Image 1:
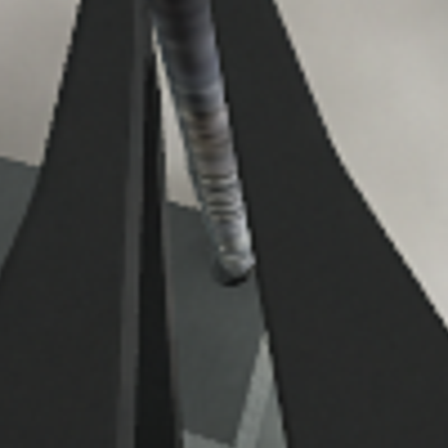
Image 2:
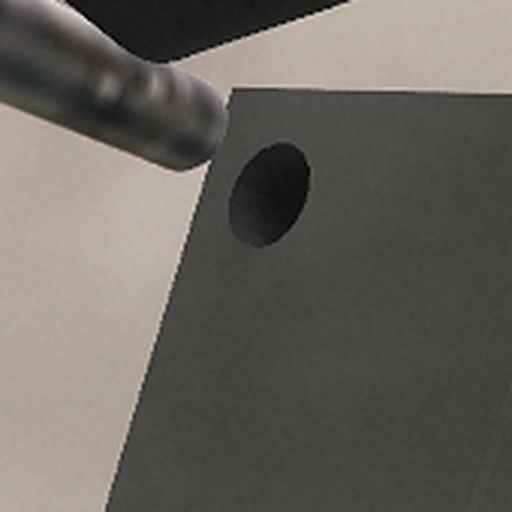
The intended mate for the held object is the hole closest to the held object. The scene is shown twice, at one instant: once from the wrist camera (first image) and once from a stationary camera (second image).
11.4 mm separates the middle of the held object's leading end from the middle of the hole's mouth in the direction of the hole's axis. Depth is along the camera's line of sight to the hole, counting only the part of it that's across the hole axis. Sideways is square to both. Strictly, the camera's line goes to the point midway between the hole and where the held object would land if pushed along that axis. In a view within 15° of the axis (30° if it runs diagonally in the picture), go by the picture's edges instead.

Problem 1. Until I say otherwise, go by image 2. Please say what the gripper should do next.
Swing the held object's back end 2.3° toward the viewer, pivoting on its leading end. Shift the held object 0.27 cm toward the bottom of the picture. Then slide it straight in.
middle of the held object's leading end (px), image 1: (237,253)
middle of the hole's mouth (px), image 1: (230,262)
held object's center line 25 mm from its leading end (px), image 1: (228,209)
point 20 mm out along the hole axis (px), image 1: (222,235)
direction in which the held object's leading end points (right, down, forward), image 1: [0.12, 0.56, 0.82]
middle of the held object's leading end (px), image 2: (201,132)
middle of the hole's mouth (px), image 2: (268,195)
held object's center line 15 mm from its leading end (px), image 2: (83,78)
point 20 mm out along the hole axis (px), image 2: (126,129)
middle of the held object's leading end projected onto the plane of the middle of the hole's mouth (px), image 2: (279,170)
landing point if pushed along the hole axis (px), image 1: (241,268)
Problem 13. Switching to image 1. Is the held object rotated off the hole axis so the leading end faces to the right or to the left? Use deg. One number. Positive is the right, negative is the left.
-1.0
